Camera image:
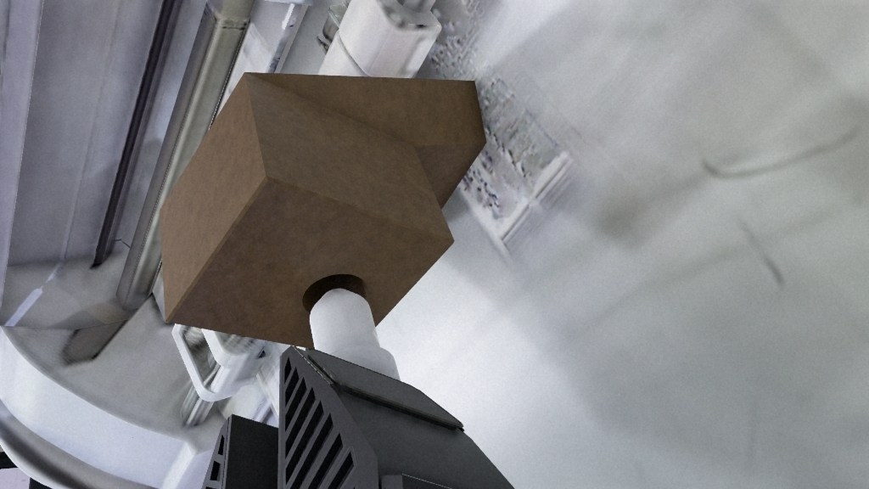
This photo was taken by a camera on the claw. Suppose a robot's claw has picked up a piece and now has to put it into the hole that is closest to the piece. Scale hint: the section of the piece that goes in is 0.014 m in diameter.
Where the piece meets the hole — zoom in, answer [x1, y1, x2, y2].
[190, 180, 400, 390]
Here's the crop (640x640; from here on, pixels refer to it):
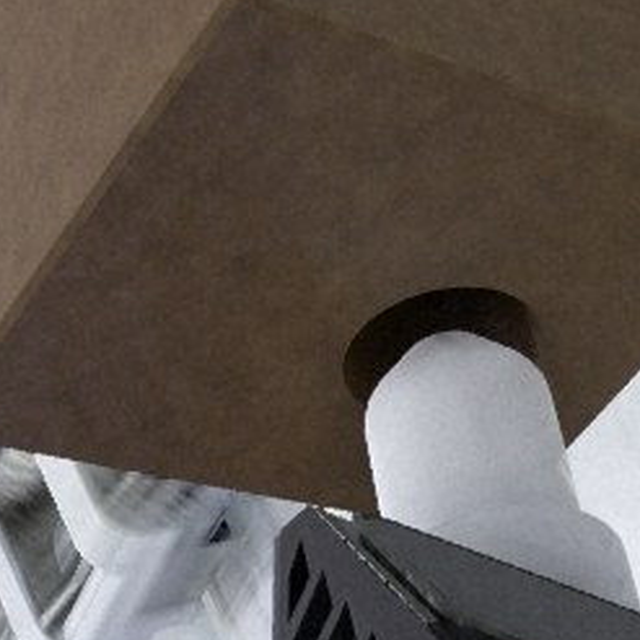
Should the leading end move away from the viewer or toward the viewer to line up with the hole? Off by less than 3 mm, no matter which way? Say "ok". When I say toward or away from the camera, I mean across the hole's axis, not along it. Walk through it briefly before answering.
Leading end at (445, 356), hole at (443, 354)
Gap along the axis ≈ 5.5 mm
Pushed straight in, it lands at (431, 303)
Its miss has a component of 52.5 px toward the viewer
Scale that way ≈ 7.95 px/mm
Offset = 52.5 / 7.95 = 6.6 mm
Final answer: Away
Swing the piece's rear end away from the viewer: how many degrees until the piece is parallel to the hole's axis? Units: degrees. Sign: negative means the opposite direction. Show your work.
If it were straight, the piece would be seen about 52° from end-on
It's seen about 50° from end-on
Its rear end leans 52 - 50 = 2° toward the viewer, so its leading end points away from the viewer
Final answer: 2
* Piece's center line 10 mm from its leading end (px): (468, 458)
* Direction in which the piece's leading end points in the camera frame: [-0.26, -0.70, 0.66]
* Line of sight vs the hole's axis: 51°
